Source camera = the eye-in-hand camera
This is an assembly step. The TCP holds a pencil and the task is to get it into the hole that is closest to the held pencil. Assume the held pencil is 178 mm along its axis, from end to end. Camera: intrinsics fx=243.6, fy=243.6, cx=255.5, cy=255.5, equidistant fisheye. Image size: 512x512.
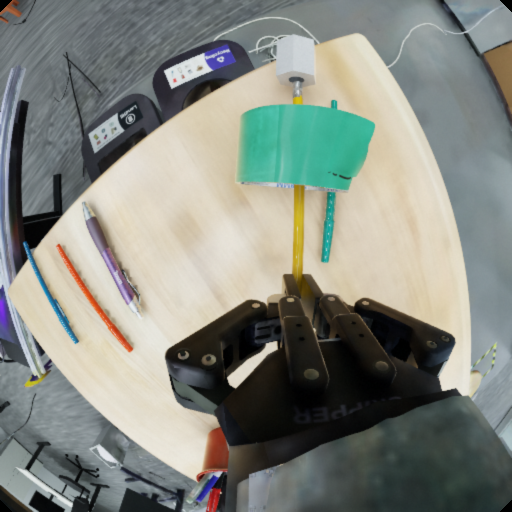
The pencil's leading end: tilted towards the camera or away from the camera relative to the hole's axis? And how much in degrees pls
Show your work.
If it were straight, the pencil would be seen about 64° from end-on
It's seen about 56° from end-on
Its rear end leans 64 - 56 = 8° towards the camera, so its leading end points away from the camera
=> 8° away
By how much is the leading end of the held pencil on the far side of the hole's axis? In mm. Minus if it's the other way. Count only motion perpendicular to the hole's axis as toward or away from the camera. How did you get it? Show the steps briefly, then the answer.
Leading end at (297, 83), hole at (296, 79)
Gap along the axis ≈ 3.6 mm
Pushed straight in, it lands at (297, 79)
Its miss has a component of 0.2 px towards the camera
Scale that way ≈ 0.54 px/mm
Offset = 0.2 / 0.54 = 0.4 mm
=> -0.4
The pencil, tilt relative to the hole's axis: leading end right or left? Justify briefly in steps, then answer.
Leading end at (297, 83)
50 mm back along its center line: (299, 140)
If it were straight, that would be at (295, 143)
The difference has a component of 3.6 px right
At about 1.39 px/mm, that's 3.6 / 1.39 = 2.6 mm
Its rear end leans asin(2.6 / 50) = 3° that way, so its leading end points left
=> Left
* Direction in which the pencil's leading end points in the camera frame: [0.02, -0.99, -0.11]
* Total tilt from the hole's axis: 9°
